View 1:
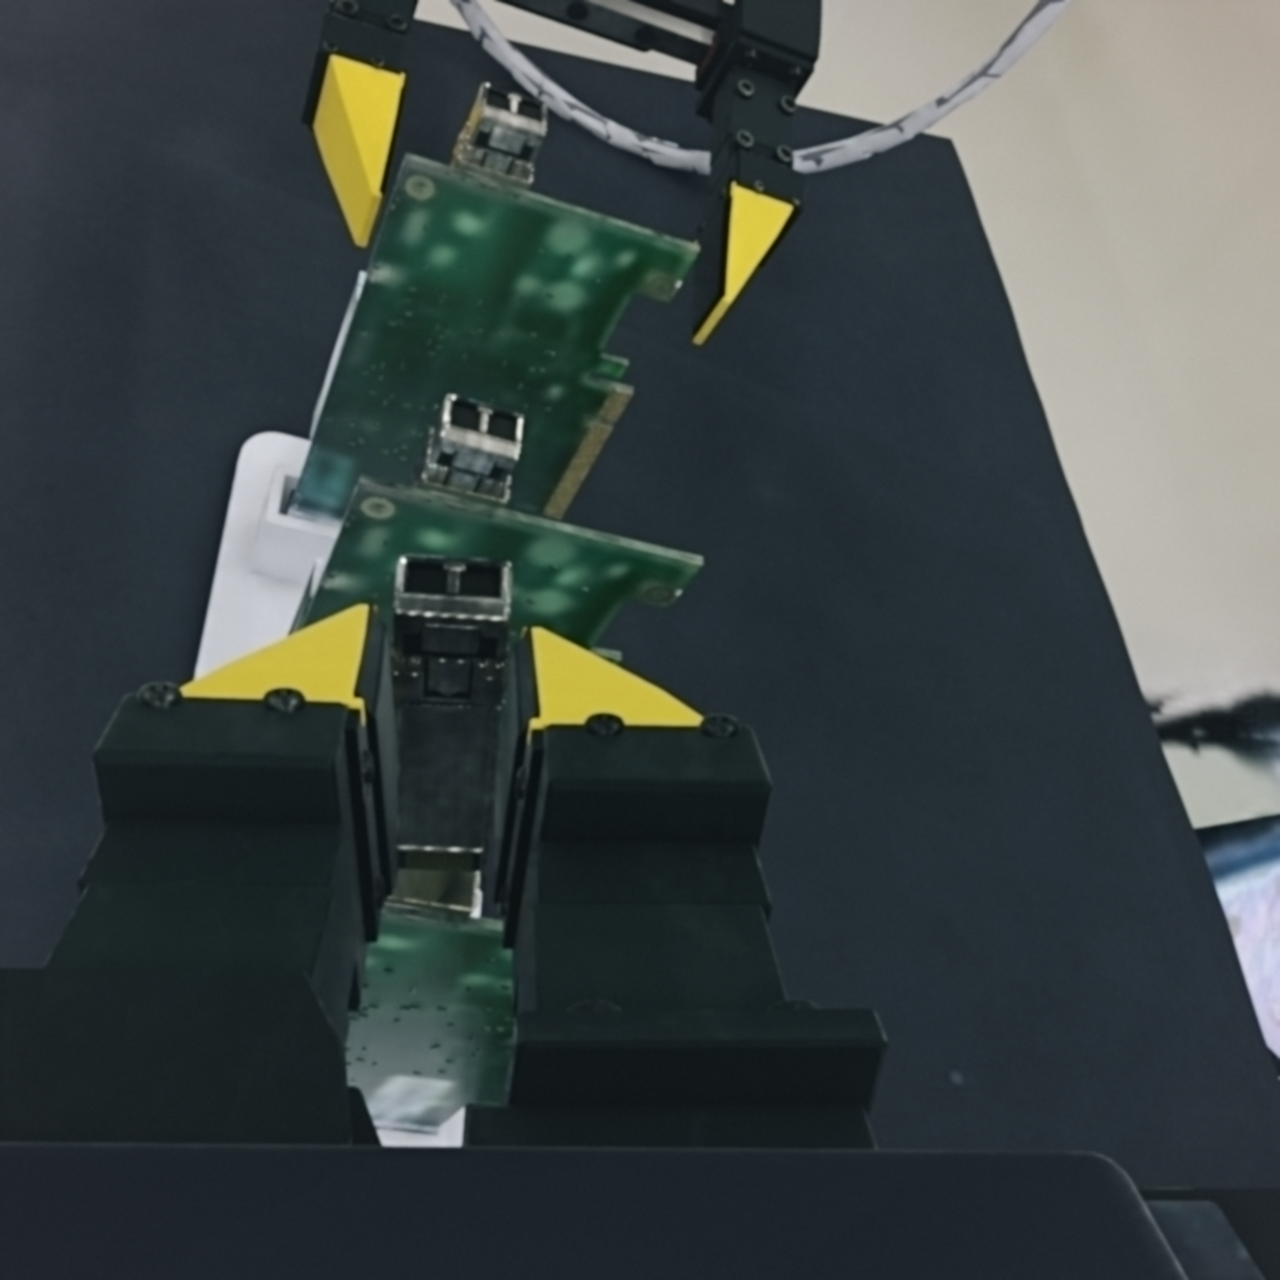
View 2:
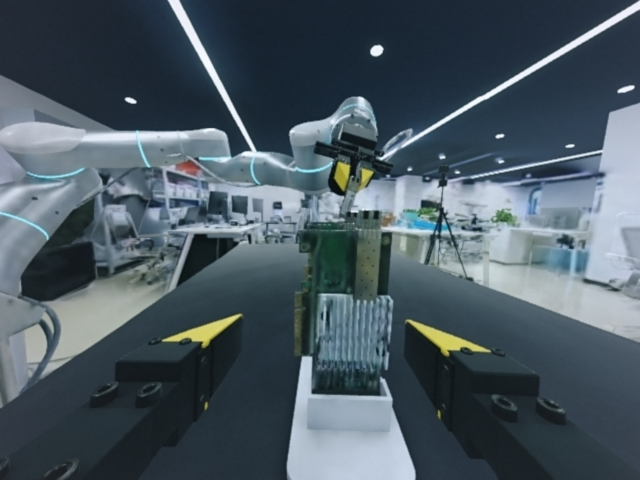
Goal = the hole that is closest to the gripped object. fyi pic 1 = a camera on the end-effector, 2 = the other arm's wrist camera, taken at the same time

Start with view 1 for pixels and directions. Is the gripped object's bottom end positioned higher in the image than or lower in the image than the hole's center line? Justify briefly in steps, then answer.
Bottom at [438, 870], hole at [429, 871]
Gap along the axis ≈ 4.4 mm
Pushed straight in, it lands at [430, 881]
Its miss has a component of 9.6 px toward the bottom of the picture
Scale that way ≈ 6.39 px/mm
Offset = 9.6 / 6.39 = 1.5 mm
Final answer: Lower
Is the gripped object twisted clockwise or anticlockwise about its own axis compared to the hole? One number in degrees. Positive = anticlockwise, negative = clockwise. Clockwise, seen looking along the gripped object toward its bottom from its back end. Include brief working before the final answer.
Across its bottom, its midline runs from [390, 868] to [486, 872]
Matched to the hole, that would run from [390, 868] to [486, 871]
So it's rolled about 0°
Final answer: 0
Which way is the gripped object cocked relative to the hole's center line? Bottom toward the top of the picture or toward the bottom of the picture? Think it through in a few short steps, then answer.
Bottom at [438, 870]
50 mm back along its center line: [451, 621]
If it were straight, that would be at [552, 716]
The difference has a component of 86.9 px toward the top of the picture
At about 7.24 px/mm, that's 86.9 / 7.24 = 12.0 mm
Its back end leans asin(12.0 / 50) = 14° that way, so its bottom points toward the bottom of the picture
Final answer: Down
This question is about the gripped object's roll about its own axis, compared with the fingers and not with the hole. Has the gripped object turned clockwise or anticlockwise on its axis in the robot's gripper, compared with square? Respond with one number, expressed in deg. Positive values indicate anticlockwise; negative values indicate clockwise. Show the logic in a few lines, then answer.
Across its bottom, its midline runs from [390, 868] to [486, 872]
Square in the fingers, that would run from [390, 868] to [486, 871]
So it's rolled about 1° clockwise
Final answer: -1
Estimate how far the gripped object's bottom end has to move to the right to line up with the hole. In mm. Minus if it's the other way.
-0.4
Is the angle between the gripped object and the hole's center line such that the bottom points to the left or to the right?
Right
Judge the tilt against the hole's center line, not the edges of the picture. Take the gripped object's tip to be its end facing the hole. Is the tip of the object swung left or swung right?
It's swung right.
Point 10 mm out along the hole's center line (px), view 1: [447, 845]
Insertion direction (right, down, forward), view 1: [-0.37, 0.48, 0.79]
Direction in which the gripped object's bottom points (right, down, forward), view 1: [-0.12, 0.71, 0.70]
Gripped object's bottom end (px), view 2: [342, 217]
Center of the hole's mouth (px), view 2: [343, 221]
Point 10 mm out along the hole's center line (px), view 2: [343, 213]
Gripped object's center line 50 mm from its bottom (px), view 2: [354, 182]
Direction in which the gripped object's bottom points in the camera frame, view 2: [-0.27, 0.90, 0.35]
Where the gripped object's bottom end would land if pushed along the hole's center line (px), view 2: [342, 221]
